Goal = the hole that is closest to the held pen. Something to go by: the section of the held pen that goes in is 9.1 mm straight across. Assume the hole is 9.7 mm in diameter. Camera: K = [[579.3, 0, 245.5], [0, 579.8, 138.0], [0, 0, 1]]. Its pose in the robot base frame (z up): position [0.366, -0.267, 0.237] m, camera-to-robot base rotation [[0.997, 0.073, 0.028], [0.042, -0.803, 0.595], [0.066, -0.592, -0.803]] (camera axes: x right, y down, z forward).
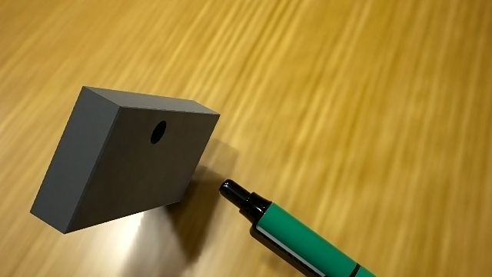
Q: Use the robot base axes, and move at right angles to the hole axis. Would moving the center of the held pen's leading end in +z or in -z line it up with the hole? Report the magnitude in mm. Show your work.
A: Move down in the image ≈ -5.3 mm, along [-0.41, -0.77, -0.49]
Move away from the camera ≈ -2.9 mm, along [0.23, 0.43, -0.87]
z: -5.3 × -0.49 + -2.9 × -0.87 = 5.1 mm
Answer: 5.1 mm +z

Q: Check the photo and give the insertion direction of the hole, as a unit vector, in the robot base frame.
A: [-0.88, 0.48, 0.00]

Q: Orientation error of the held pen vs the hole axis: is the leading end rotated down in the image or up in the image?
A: up

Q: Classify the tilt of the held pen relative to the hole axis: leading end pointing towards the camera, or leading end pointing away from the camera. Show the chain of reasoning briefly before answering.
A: If it were straight, the held pen would be seen about 75° from end-on
It's seen about 82° from end-on
Its back end leans 82 - 75 = 7° away from the camera, so its leading end points towards the camera
Answer: towards

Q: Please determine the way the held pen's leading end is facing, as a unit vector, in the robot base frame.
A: [-0.84, 0.52, 0.17]

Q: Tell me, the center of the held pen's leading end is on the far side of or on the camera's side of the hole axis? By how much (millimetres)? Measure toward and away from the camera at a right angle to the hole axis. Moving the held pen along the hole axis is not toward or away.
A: 2.9 mm to the far side

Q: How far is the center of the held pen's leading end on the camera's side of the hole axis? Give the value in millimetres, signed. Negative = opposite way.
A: -2.9
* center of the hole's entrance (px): (158, 132)
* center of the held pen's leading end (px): (222, 184)
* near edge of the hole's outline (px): (154, 129)
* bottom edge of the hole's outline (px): (152, 144)
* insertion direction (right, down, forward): [-0.86, -0.45, 0.26]
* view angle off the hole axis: 67 degrees
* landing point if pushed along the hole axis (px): (154, 146)
